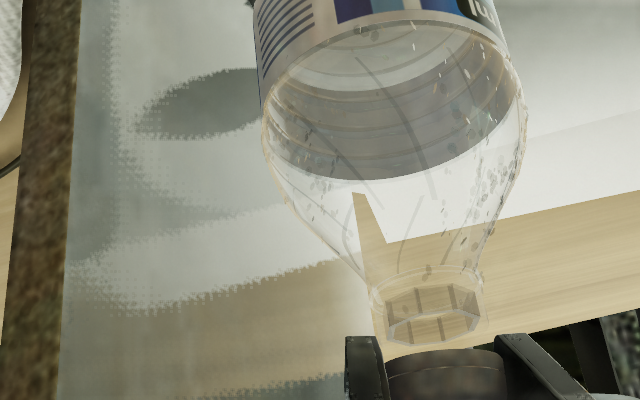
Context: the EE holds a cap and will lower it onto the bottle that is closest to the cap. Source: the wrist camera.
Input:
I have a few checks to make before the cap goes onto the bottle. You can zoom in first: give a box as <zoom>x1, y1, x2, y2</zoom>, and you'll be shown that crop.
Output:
<zoom>370, 190, 580, 400</zoom>
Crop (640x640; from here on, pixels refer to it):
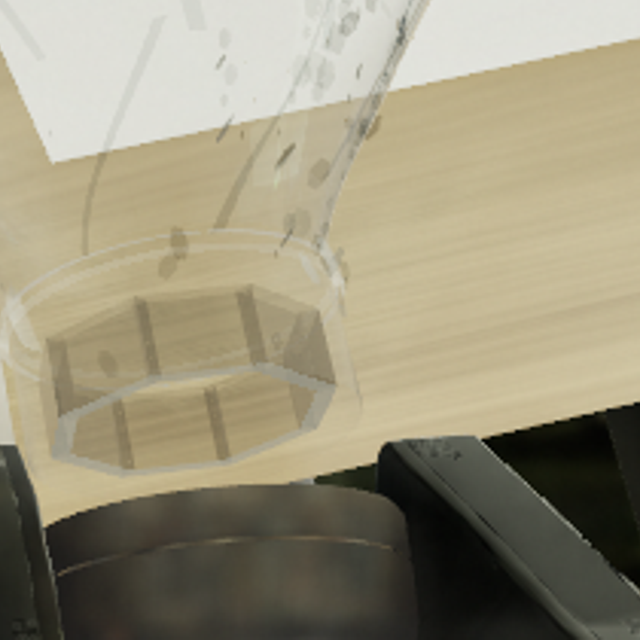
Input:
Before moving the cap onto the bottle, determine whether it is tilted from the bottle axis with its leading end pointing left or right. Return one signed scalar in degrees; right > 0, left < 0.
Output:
+4.4
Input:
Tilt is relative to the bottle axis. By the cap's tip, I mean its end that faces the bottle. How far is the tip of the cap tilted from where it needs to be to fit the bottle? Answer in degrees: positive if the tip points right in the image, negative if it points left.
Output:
+4.4°
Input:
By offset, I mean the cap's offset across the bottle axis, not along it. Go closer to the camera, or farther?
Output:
Closer.
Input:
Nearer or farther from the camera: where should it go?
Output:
nearer
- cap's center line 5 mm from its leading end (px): (221, 602)
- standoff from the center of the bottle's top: 7.5 mm
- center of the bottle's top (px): (191, 423)
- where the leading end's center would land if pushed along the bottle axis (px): (192, 431)
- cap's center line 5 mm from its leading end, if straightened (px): (226, 600)
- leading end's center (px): (212, 531)
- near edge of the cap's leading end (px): (202, 486)
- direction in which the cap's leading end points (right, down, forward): [-0.06, -0.90, 0.43]
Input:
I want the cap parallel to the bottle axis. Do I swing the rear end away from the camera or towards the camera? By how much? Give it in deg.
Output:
towards, 4.8°
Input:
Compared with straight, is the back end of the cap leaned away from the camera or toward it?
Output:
Away from the camera
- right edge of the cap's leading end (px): (403, 512)
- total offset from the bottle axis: 1.5 mm
